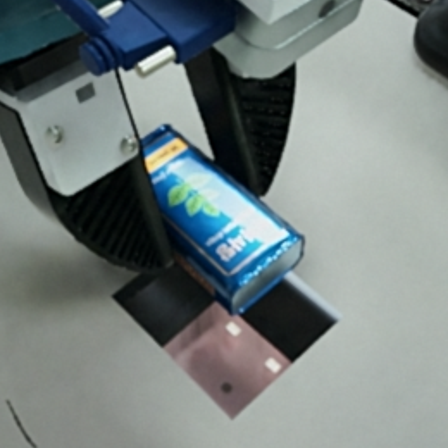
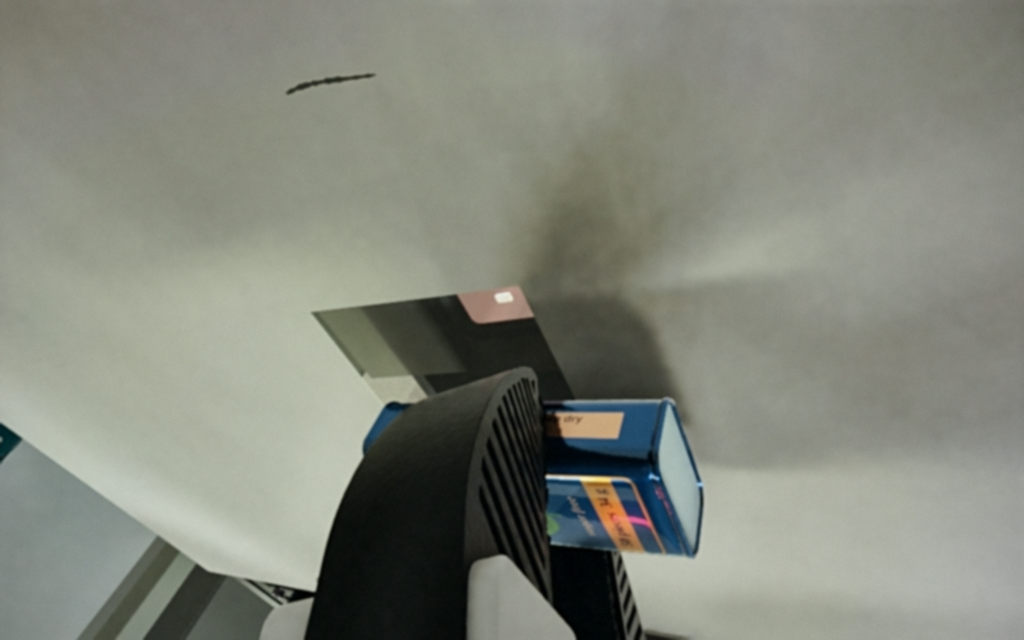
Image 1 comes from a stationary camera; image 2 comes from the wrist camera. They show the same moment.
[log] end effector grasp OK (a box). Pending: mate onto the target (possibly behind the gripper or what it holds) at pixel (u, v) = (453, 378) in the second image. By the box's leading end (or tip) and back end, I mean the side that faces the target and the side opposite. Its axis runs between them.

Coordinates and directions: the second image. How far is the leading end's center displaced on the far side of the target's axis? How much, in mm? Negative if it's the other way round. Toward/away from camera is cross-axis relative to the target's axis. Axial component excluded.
-9

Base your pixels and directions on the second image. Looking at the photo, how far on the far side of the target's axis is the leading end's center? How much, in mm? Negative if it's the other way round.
-9

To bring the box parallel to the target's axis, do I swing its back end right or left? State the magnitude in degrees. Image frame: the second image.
0°

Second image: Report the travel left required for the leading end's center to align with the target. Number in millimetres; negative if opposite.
29
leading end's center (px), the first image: (199, 229)
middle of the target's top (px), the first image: (226, 306)
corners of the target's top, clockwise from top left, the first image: (108, 296), (221, 210), (345, 316), (232, 421)
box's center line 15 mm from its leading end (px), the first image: (198, 207)
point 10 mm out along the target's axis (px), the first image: (226, 293)
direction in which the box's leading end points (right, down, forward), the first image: [-0.03, 0.62, 0.78]
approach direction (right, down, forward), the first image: [-0.03, 0.63, 0.78]
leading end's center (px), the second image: (540, 439)
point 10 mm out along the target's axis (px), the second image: (439, 404)
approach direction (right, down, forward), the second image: [0.31, -0.67, 0.67]
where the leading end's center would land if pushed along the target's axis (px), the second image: (552, 402)
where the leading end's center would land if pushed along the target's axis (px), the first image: (200, 246)

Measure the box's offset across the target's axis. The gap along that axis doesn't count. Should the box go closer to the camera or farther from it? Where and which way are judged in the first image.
Closer

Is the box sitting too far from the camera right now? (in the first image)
Yes

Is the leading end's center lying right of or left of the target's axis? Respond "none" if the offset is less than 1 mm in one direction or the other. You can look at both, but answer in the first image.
left

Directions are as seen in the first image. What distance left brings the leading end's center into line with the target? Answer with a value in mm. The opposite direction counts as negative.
-10
